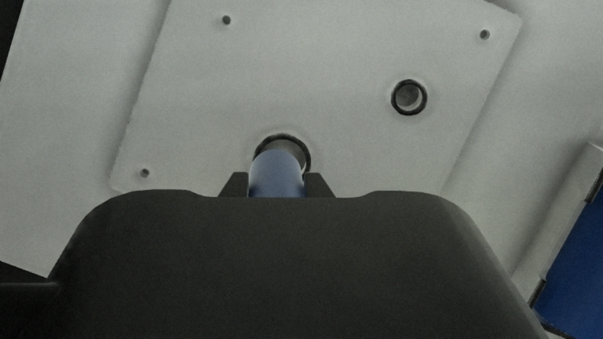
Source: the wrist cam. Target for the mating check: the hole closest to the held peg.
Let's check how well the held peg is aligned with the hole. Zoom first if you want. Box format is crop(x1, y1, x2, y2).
crop(190, 70, 350, 230)
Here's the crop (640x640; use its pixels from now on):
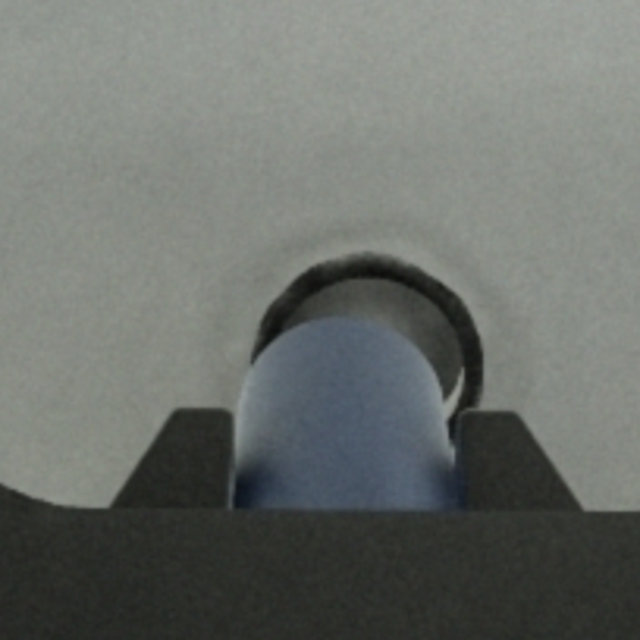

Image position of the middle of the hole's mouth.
(368, 370)

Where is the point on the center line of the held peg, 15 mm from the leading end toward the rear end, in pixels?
(343, 474)

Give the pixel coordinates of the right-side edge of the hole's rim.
(464, 371)

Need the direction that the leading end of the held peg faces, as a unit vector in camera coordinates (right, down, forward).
[-0.05, -0.28, 0.96]

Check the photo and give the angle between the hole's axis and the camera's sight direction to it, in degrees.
16

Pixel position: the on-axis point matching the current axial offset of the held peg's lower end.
(350, 489)

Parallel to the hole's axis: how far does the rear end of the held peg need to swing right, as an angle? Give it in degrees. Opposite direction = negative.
-3

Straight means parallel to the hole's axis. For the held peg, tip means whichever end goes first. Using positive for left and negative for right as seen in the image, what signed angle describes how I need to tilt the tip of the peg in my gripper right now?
-3°

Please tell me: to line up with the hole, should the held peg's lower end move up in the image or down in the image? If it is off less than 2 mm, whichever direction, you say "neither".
Down

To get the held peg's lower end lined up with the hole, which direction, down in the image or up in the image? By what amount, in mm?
6 mm down
